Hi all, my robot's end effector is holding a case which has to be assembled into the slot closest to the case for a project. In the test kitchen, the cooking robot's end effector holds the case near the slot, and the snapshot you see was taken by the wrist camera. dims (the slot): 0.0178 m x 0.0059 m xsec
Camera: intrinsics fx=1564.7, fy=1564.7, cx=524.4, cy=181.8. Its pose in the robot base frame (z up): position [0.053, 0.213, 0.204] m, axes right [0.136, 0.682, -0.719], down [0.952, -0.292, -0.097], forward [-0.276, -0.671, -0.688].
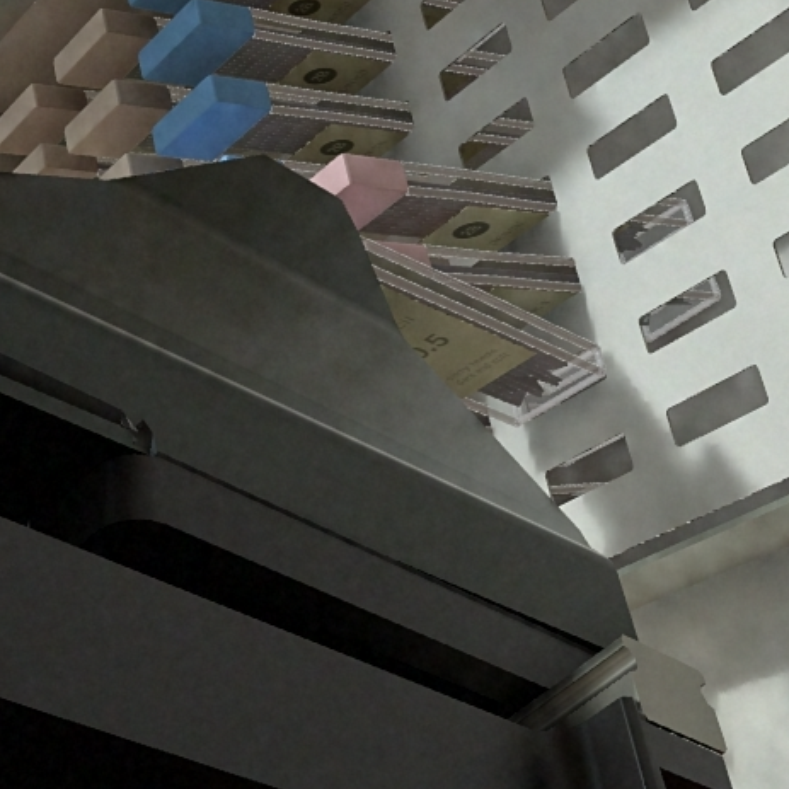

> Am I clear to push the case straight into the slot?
No. Tilt the case's tail end 15° down in the image and 4° away from the camera, pivoting on its leading end. Turn it 6° clockwise, as seen from its tail end. Move the case 0.8 mm up in the image and 2.3 mm away from the camera. Then guide it straight in.

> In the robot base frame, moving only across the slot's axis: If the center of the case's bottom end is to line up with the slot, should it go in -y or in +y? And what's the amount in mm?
-y, 2.1 mm

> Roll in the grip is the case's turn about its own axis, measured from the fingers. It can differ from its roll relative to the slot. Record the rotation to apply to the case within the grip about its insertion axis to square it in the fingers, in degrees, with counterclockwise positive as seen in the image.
+9°

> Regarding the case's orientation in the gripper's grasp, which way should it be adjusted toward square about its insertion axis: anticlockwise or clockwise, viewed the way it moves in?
Anticlockwise

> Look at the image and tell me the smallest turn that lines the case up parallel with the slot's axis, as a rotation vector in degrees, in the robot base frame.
[7, 13, 0]

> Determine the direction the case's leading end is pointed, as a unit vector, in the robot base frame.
[0.23, -0.13, -0.96]

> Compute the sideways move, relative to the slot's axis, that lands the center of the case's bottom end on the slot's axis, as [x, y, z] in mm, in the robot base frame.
[-1.3, -2.1, 0.0]
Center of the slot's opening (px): (563, 381)
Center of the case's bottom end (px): (559, 387)
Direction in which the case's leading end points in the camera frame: [0.64, 0.35, 0.68]
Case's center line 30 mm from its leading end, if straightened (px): (403, 385)
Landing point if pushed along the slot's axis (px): (574, 387)
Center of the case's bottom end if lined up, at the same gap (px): (548, 381)
